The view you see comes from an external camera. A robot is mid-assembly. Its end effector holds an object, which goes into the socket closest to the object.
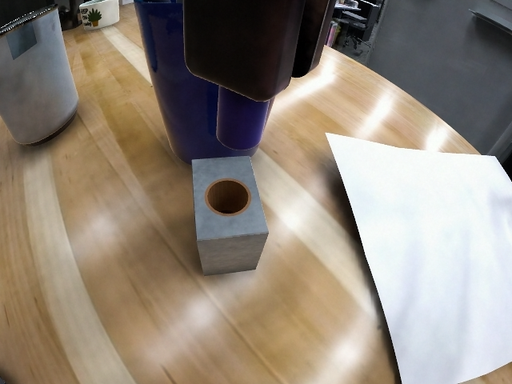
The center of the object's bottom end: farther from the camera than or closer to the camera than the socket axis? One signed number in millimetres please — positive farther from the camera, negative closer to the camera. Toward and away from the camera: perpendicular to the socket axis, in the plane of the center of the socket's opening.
0
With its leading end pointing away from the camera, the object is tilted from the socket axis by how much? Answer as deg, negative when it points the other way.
0
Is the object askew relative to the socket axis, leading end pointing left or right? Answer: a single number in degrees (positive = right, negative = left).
-1
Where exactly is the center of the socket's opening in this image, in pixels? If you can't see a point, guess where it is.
(227, 196)
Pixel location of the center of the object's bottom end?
(238, 136)
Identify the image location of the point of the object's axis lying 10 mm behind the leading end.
(242, 105)
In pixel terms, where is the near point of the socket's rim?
(226, 213)
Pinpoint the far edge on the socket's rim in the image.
(229, 180)
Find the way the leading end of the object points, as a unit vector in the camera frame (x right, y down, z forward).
[-0.15, 0.60, 0.78]
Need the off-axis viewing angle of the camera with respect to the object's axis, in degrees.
50°
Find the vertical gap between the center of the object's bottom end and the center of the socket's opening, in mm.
29 mm
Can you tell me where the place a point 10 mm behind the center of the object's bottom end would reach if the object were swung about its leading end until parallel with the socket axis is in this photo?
(241, 105)
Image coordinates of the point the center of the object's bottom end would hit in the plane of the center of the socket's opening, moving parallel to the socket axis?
(233, 197)
